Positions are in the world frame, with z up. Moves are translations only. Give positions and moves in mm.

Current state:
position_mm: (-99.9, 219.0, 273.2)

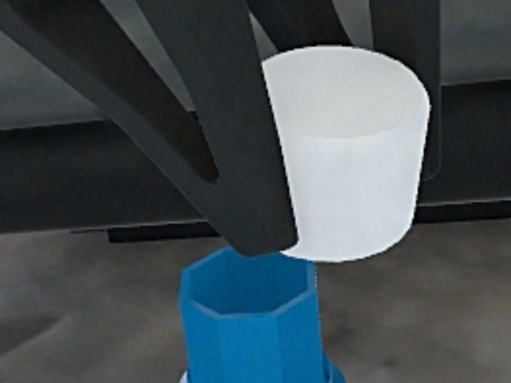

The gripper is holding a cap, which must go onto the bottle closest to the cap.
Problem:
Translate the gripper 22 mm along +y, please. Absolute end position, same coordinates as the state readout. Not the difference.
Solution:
(-99.9, 241.0, 273.2)
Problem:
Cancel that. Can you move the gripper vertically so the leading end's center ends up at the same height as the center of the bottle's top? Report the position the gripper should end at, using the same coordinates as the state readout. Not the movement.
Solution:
(-99.9, 219.0, 263.7)
